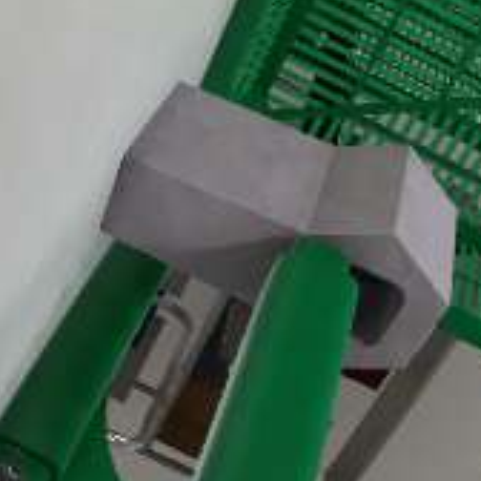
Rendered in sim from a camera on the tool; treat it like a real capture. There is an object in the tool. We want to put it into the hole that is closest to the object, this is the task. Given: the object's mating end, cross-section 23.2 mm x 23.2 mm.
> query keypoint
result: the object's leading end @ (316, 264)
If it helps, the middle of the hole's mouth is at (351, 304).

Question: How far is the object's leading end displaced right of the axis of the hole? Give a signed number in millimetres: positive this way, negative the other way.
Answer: -12
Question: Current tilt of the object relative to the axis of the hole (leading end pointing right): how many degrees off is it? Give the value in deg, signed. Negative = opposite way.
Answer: 0
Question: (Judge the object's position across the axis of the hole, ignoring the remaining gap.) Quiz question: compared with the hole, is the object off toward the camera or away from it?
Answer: Toward it
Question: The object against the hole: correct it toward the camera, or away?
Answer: away
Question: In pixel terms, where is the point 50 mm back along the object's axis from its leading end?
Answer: (280, 386)
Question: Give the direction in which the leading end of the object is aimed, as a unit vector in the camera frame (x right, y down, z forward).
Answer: [0.22, -0.52, 0.82]
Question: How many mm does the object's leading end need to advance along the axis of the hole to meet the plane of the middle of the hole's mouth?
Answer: 2 mm
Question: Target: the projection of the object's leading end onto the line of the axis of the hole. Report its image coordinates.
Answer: (350, 309)
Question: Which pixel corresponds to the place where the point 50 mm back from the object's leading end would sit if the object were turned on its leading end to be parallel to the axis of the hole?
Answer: (279, 386)
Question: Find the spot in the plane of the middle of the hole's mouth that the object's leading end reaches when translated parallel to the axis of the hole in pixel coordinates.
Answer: (317, 260)
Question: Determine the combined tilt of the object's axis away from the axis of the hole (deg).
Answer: 0°
